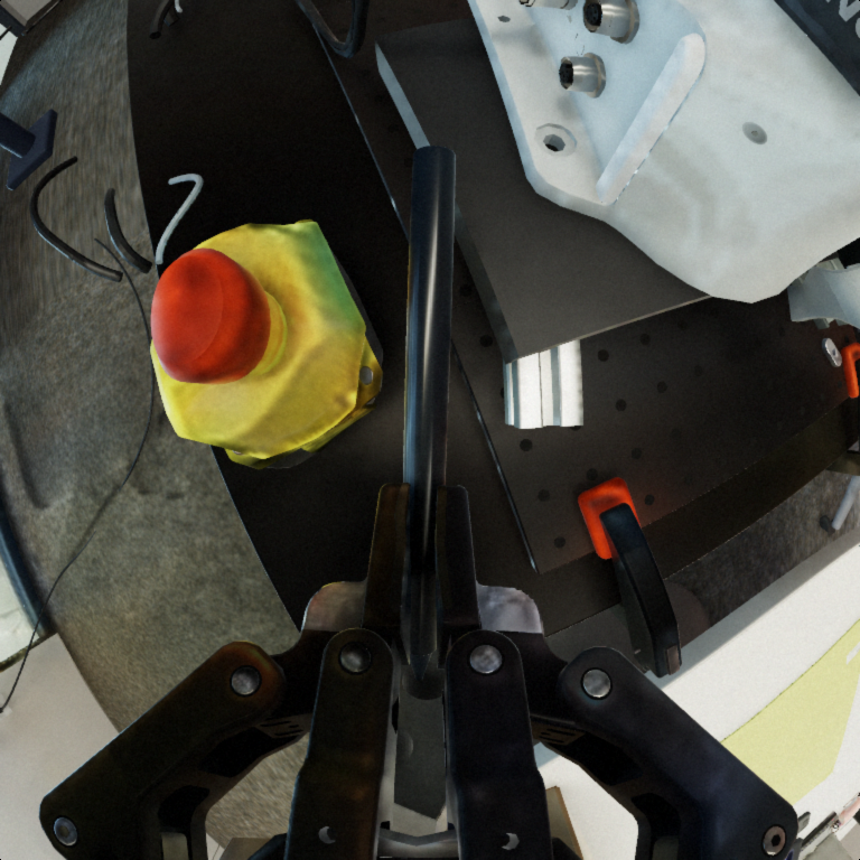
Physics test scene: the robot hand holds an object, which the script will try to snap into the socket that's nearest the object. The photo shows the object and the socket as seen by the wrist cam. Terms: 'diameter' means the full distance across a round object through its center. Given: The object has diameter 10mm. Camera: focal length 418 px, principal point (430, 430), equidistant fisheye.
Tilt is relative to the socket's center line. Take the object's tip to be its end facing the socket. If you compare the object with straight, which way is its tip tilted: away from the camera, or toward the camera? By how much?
Toward the camera, 10 degrees

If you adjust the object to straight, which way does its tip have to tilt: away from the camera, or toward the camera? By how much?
Away from the camera, 10 degrees

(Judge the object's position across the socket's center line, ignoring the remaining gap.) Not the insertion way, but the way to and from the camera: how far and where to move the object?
2 mm farther from the camera

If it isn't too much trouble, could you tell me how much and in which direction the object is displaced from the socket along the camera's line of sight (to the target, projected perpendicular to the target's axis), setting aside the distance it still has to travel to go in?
2 mm toward the camera

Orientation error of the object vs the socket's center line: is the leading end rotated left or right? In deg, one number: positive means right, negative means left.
0

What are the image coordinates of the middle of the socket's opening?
(426, 680)

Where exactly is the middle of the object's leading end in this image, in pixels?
(418, 679)

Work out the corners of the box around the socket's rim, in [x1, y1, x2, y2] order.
[402, 661, 451, 699]

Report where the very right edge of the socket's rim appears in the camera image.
(451, 680)

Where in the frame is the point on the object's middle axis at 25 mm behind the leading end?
(420, 617)

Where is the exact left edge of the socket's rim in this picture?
(401, 679)

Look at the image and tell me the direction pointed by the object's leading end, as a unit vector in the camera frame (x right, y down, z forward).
[-0.03, 0.98, 0.20]

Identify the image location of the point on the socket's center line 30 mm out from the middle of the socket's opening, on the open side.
(428, 617)

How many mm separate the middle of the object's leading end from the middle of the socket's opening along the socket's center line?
3 mm

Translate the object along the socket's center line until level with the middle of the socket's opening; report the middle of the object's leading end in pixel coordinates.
(418, 684)
